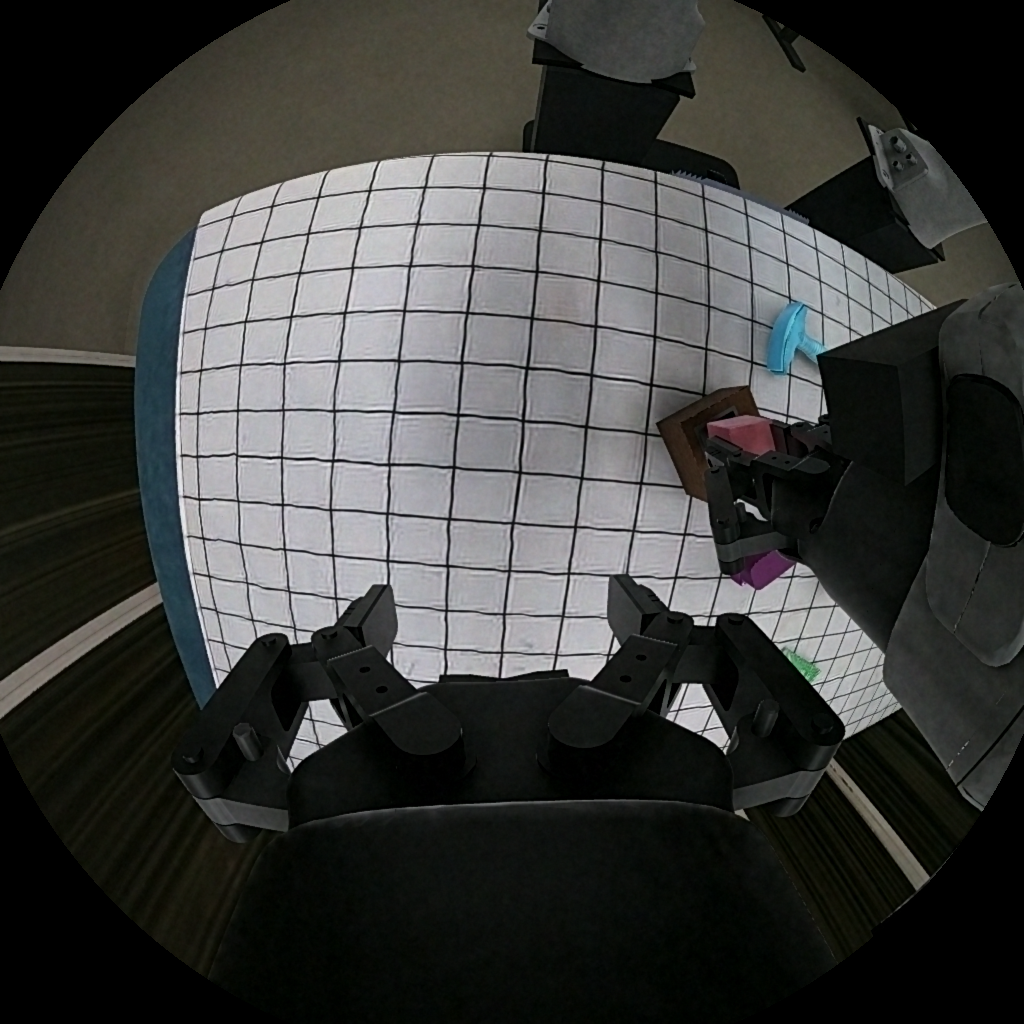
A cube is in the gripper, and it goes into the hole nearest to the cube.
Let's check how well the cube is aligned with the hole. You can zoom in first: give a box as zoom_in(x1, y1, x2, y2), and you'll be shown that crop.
zoom_in(660, 390, 760, 490)
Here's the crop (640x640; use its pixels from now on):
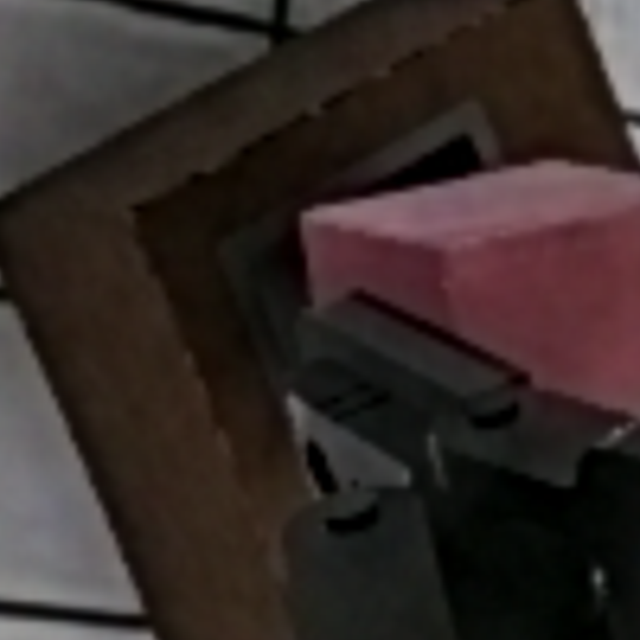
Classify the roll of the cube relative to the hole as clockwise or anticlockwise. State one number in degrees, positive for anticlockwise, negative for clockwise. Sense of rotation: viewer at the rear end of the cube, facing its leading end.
-14.0
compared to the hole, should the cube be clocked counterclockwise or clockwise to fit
counterclockwise
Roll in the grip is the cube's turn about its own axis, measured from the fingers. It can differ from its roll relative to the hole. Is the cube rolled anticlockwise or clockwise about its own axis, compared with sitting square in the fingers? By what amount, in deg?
10.4° clockwise
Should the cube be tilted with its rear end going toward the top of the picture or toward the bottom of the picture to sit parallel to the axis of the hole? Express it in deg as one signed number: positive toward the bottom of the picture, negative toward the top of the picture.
-5.4
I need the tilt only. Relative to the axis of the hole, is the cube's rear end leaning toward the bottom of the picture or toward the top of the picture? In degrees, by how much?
5.4° down
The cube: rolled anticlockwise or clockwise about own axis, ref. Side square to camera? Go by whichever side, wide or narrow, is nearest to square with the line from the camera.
anticlockwise
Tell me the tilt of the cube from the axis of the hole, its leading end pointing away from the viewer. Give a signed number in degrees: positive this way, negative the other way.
5.6
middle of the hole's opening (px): x=413, y=327
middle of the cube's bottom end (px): x=450, y=331
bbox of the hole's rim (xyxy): [244, 129, 567, 529]
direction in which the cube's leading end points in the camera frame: [0.06, -0.31, 0.95]
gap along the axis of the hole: 11 mm
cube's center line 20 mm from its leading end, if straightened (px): x=558, y=343
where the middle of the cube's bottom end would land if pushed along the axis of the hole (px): x=397, y=326
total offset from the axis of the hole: 2 mm
